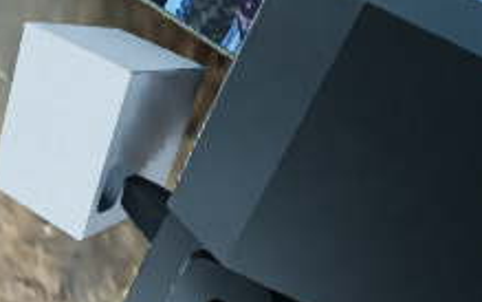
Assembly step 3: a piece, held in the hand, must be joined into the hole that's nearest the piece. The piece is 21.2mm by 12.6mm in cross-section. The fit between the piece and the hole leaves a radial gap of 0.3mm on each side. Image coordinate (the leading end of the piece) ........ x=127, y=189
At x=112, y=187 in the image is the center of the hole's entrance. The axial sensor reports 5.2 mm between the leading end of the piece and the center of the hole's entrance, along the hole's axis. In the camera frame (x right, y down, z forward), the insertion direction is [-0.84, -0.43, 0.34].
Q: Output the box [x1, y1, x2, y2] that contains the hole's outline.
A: [97, 161, 127, 213]

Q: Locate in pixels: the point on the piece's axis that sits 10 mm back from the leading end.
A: x=144, y=203

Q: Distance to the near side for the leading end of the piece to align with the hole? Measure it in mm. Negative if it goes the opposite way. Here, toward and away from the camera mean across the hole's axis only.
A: 1.1

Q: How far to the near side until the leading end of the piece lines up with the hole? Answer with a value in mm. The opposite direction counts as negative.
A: 1.1

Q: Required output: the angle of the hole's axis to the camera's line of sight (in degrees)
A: 64

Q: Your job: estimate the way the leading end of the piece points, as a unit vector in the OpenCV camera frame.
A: [-0.72, -0.51, 0.48]

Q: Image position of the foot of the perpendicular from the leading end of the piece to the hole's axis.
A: x=123, y=193

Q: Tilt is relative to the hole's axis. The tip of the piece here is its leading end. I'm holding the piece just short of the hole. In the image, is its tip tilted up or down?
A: Up

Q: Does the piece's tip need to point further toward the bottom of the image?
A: Yes

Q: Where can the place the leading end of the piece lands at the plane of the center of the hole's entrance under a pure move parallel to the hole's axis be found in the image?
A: x=116, y=183

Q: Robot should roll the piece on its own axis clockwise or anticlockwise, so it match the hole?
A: clockwise

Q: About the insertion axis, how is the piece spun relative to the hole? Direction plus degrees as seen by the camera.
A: CCW 12°
